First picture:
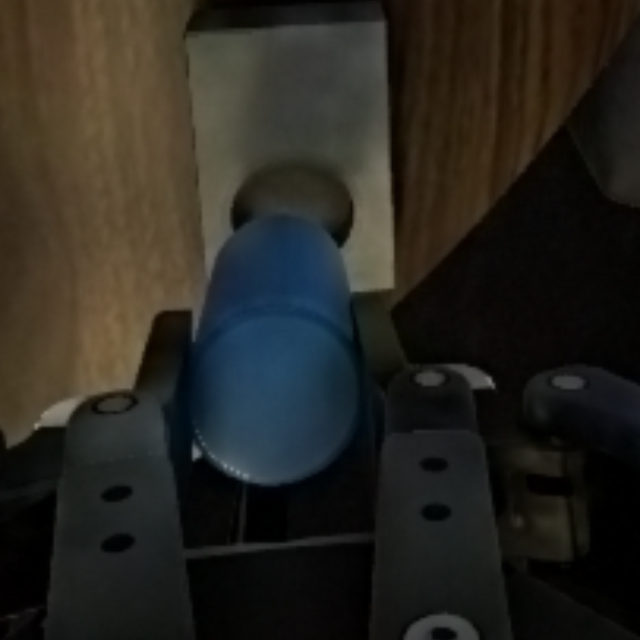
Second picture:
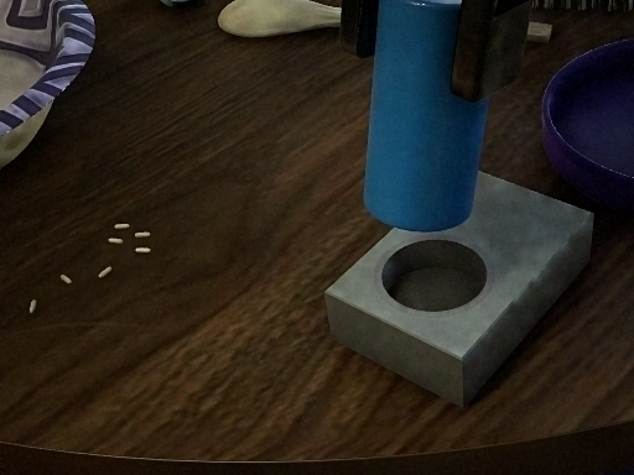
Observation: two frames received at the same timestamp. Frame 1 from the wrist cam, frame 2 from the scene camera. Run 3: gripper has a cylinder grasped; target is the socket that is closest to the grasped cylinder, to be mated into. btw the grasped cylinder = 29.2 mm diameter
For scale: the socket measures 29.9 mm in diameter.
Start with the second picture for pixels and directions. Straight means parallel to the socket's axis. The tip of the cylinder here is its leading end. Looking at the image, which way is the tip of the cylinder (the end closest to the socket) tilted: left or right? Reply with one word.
left

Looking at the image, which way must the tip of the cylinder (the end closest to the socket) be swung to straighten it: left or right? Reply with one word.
right

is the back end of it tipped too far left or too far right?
right

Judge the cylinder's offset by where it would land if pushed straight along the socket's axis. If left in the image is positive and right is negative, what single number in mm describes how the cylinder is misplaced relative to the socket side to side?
+3.5 mm

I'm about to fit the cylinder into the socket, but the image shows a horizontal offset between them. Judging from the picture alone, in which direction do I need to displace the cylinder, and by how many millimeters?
Right, 3.5 mm.

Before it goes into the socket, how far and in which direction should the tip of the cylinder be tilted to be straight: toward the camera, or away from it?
9° away from the camera
